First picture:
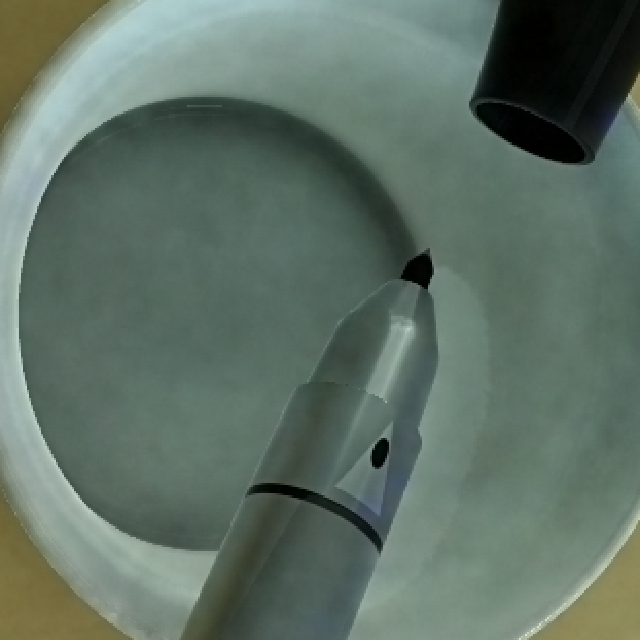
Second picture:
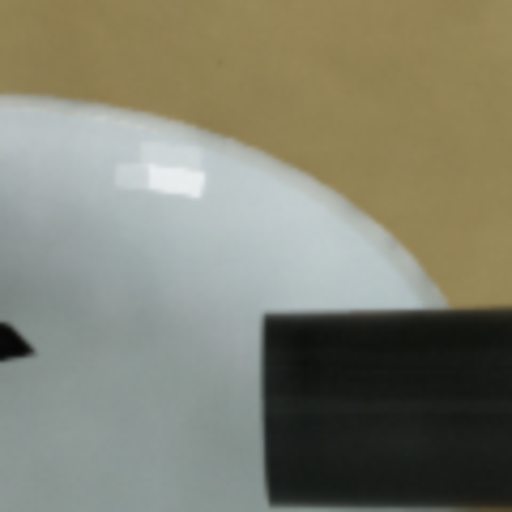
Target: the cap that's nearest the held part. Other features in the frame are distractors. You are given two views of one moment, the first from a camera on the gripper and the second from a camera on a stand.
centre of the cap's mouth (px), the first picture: (531, 132)
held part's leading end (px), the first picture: (429, 247)
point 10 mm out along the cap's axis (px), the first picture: (494, 207)
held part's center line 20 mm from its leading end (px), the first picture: (368, 391)
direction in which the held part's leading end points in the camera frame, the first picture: [0.35, -0.82, 0.46]
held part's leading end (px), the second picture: (38, 354)
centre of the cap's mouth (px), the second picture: (265, 410)
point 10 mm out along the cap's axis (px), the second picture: (141, 412)
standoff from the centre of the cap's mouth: 18.4 mm
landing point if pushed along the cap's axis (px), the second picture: (265, 350)
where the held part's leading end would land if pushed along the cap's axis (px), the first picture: (499, 106)
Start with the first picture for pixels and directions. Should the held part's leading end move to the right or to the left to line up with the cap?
right
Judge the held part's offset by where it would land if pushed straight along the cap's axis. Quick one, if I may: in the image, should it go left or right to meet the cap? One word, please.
right
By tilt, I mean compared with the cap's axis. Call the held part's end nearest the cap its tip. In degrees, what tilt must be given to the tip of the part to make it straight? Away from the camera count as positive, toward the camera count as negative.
-22°
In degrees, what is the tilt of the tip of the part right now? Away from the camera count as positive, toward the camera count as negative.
+22°
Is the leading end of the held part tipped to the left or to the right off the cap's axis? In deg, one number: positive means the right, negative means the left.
-3
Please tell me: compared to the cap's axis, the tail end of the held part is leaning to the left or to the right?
right
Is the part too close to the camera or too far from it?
Too close
